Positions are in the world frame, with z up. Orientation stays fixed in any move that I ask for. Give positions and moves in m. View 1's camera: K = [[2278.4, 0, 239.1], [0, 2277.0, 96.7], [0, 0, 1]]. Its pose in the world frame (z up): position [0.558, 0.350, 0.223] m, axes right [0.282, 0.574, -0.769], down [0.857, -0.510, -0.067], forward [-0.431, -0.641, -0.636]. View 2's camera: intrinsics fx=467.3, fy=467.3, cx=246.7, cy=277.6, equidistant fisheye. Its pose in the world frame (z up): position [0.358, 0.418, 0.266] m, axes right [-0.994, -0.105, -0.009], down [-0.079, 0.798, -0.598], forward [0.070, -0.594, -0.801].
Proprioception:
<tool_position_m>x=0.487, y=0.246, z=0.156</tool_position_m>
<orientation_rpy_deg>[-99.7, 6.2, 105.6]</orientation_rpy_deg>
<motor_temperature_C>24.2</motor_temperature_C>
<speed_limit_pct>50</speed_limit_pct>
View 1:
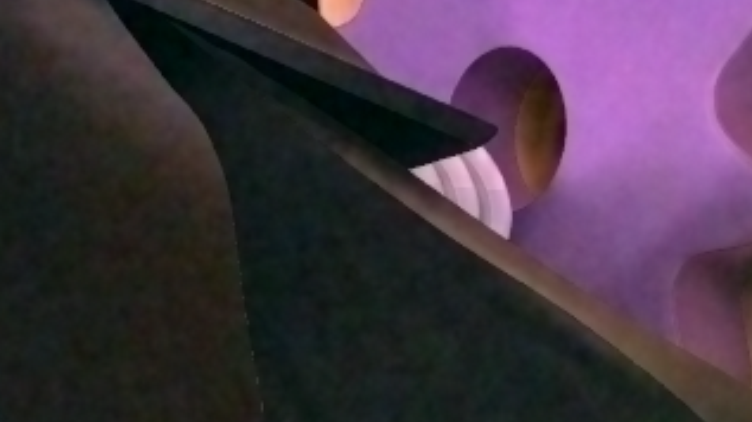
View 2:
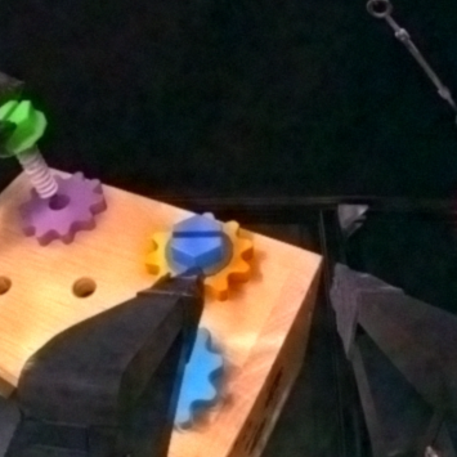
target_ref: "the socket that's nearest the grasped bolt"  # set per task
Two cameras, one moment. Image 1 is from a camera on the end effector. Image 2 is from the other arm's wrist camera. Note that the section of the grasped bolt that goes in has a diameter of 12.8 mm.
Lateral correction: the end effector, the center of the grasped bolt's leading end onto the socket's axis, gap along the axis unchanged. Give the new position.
x=0.481, y=0.248, z=0.156
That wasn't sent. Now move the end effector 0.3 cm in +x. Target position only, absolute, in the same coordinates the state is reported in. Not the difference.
x=0.490, y=0.246, z=0.156
